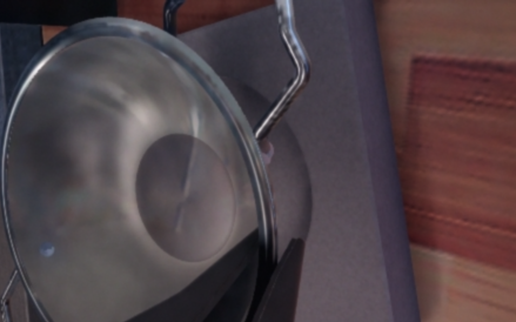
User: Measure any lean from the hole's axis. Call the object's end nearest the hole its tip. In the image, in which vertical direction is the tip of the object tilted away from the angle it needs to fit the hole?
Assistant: Down

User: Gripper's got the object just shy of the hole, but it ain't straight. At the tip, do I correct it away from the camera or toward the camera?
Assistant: Toward

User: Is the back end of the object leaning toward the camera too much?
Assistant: Yes

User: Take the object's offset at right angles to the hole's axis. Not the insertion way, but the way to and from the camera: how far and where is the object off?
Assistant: 20.0 mm too close to the camera
